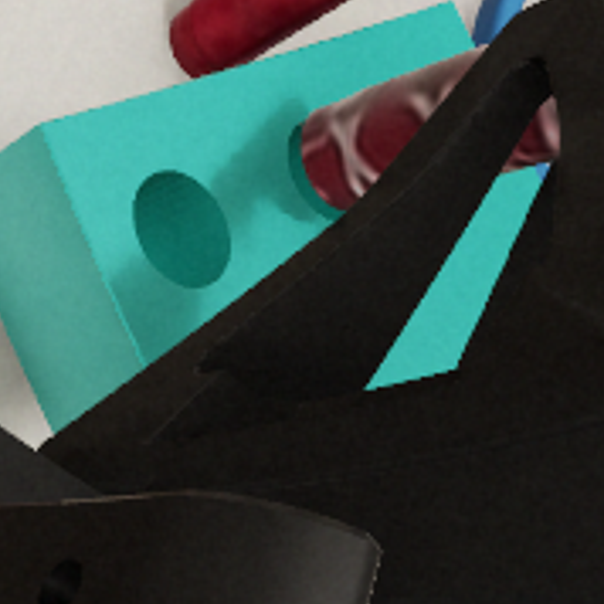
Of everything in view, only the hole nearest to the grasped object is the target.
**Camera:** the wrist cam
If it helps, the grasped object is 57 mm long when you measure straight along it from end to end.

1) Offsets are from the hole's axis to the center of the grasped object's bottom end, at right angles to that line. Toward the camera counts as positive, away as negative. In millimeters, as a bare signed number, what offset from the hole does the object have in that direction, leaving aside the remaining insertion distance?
6.7
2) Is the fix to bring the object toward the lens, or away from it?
Away from the lens, 6.7 mm.
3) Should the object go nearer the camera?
No
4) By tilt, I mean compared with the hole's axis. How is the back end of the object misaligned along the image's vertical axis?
Tilted down
